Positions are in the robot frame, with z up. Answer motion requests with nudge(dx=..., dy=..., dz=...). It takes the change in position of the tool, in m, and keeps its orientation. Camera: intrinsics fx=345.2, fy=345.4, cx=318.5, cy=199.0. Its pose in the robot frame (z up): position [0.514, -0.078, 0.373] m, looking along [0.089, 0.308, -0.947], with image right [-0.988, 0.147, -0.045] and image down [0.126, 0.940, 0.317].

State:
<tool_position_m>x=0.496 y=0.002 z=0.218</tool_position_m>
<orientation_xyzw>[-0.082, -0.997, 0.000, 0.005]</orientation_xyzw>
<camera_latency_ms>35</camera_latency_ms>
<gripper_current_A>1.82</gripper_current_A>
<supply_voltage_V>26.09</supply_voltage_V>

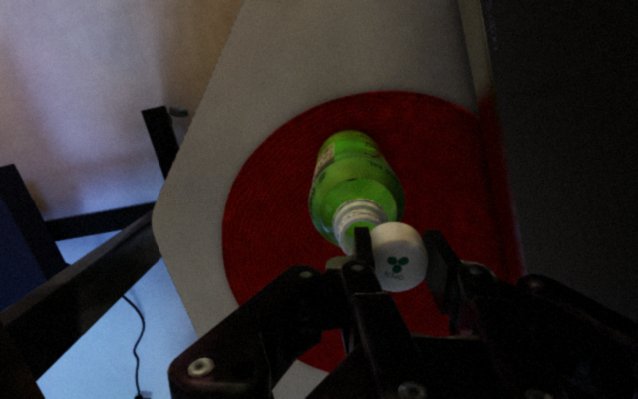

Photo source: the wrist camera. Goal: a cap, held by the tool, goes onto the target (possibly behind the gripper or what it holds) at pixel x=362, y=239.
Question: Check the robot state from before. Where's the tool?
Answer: x=0.496 y=0.002 z=0.218
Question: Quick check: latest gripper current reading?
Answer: 1.82 A
